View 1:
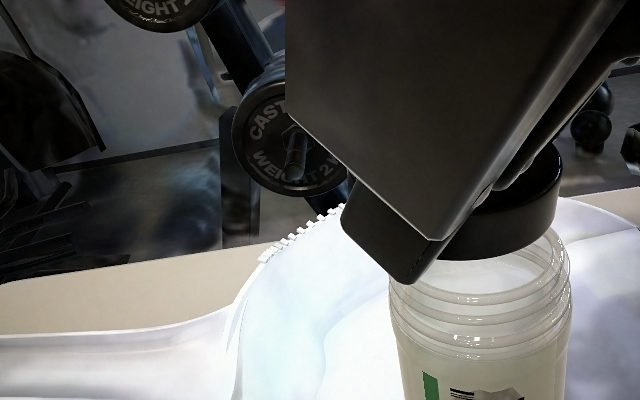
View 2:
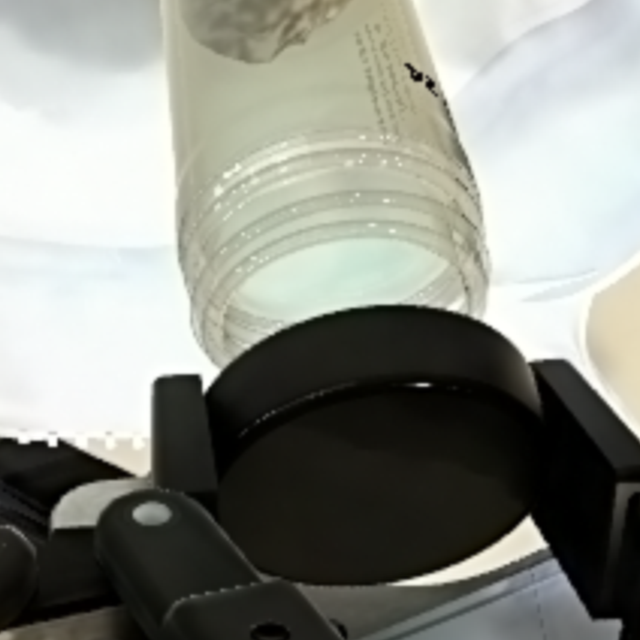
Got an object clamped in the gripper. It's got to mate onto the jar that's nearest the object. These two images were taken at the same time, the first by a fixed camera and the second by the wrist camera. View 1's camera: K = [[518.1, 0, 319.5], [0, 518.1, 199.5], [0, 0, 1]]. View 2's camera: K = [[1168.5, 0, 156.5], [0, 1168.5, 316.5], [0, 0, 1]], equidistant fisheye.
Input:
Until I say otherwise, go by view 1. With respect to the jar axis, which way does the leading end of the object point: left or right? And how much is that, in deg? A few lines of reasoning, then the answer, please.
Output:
Leading end at (447, 197)
10 mm back along its center line: (449, 163)
If it were straight, that would be at (445, 162)
The difference has a component of 4.0 px right
At about 4.25 px/mm, that's 4.0 / 4.25 = 0.9 mm
Its tail end leans asin(0.9 / 10) = 5° that way, so its leading end points left
Final answer: 5 deg left

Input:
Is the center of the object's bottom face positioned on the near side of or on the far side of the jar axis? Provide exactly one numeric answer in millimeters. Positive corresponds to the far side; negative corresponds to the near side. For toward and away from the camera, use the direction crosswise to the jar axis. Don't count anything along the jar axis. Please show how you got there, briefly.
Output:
View 1: leading end at (447, 197), jar at (473, 244)
View 2: leading end at (366, 424), jar at (347, 326)
Let g be the gap along the axis, d the offset away from view 1's camera, and s the offset to the right in view 1
s ≈ -5.9 mm
In view 1 it looks 11.8 mm out along the axis: 0.81 g + 0.59 d + 0.02 s = 11.8
In view 2 it looks 0.2 mm across the axis (right is positive): -0.95 d - 0.32 s = 0.2
Solving: g = 13.4 mm, d = 1.8 mm
Final answer: 1.8

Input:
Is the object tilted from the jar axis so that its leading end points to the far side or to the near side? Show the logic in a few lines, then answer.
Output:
If it were straight, the object would be seen about 59° from end-on
It's seen about 57° from end-on
Its tail end leans 59 - 57 = 2° to the near side, so its leading end points to the far side
Final answer: Far side
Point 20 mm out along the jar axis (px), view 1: (471, 176)
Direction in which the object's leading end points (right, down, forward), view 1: [0.09, 0.84, 0.54]
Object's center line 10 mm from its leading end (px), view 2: (376, 480)
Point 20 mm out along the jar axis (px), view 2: (368, 442)
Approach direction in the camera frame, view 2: [-0.05, -0.79, 0.62]
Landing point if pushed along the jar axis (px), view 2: (353, 349)
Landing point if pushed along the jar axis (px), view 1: (450, 240)
